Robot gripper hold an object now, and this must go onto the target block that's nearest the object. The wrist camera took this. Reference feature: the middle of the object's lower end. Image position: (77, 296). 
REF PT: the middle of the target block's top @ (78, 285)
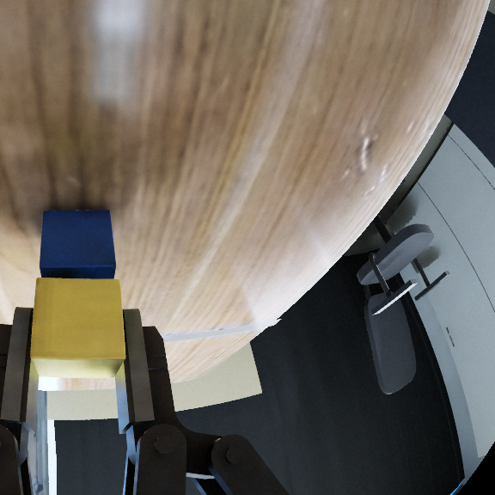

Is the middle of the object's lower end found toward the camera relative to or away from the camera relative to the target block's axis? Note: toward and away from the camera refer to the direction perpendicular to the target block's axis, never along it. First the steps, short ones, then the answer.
Leading end at (77, 296), target block at (78, 285)
Gap along the axis ≈ 5.6 mm
Pushed straight on, it lands at (77, 282)
Its miss has a component of 3.5 px toward the camera
Scale that way ≈ 1.36 px/mm
Offset = 3.5 / 1.36 = 2.6 mm
So: Toward
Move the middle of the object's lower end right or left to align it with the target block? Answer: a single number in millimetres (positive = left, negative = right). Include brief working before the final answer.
Leading end at (77, 296), target block at (78, 285)
Gap along the axis ≈ 5.6 mm
Pushed straight on, it lands at (77, 282)
Its miss has a component of 0.9 px left
Scale that way ≈ 2.85 px/mm
Offset = 0.9 / 2.85 = 0.3 mm
So: -0.3
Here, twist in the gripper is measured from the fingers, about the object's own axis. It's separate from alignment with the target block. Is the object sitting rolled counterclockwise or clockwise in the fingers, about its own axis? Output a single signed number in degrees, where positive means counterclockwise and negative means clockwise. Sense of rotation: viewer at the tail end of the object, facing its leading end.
-1
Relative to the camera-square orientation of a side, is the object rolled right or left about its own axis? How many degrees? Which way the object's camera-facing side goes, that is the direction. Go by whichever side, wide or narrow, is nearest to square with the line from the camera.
1° right
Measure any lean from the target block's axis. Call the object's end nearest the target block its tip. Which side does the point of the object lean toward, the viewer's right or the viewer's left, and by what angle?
The viewer's right, 2°
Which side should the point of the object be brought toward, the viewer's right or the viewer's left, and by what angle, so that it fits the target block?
The viewer's left, 2°
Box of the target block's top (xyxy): [38, 266, 117, 301]
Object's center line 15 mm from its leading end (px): (77, 337)
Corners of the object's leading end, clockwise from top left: (36, 276), (120, 278), (111, 311), (42, 310)
